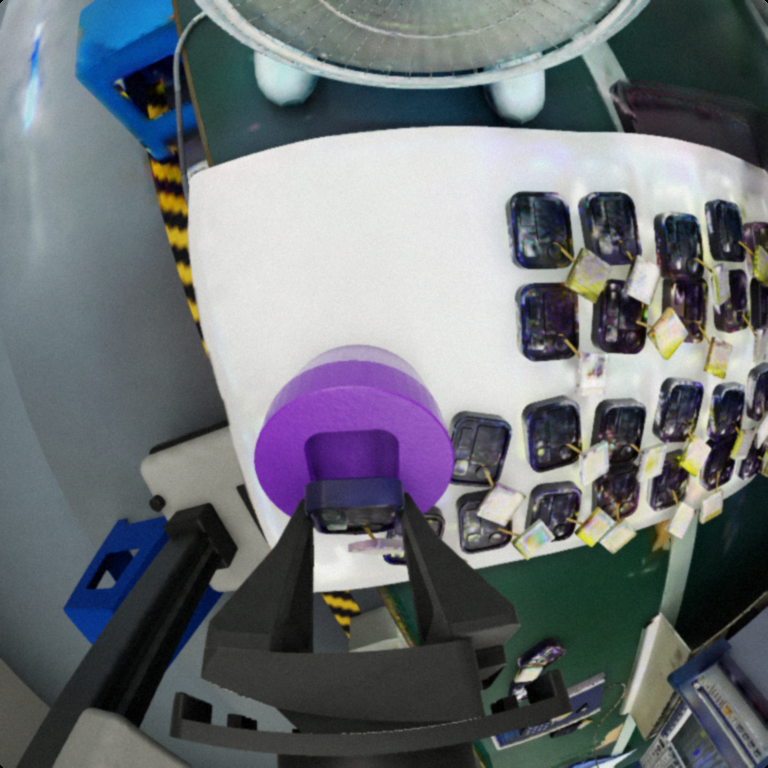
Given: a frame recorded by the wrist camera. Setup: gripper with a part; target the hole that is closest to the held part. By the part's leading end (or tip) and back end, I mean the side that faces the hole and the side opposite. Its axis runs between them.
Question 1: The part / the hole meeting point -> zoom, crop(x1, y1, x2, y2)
crop(280, 390, 460, 570)
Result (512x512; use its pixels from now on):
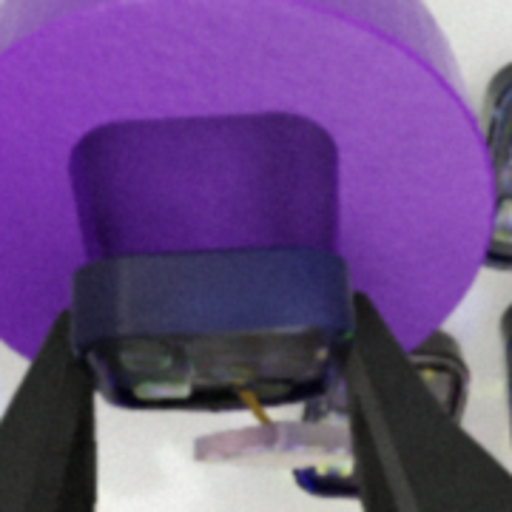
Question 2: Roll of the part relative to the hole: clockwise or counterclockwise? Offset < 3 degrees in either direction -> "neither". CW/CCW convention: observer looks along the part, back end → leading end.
neither
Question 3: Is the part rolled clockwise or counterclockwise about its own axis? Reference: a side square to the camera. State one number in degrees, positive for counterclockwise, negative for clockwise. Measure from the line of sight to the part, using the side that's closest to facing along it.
1
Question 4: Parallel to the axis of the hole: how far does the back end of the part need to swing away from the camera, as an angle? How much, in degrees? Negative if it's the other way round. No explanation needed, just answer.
-26
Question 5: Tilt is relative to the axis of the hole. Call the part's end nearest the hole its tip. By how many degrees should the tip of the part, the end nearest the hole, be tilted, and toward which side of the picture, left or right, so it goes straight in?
3° to the right
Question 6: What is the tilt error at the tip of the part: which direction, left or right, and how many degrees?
Left, 3°
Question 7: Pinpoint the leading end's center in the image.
(213, 299)
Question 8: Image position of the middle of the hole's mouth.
(211, 240)
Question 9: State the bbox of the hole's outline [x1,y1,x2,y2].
[58, 107, 340, 346]
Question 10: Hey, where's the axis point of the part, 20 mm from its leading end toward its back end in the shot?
(220, 423)
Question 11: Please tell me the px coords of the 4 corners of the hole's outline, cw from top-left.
(58, 123), (338, 107), (340, 334), (106, 346)
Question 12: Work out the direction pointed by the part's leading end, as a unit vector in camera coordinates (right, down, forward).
[-0.08, -0.82, 0.56]
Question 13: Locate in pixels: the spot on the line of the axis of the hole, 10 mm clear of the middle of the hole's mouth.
(211, 283)
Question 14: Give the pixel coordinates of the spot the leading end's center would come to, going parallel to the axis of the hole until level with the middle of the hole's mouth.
(213, 241)
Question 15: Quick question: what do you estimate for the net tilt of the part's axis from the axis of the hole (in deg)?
26 degrees
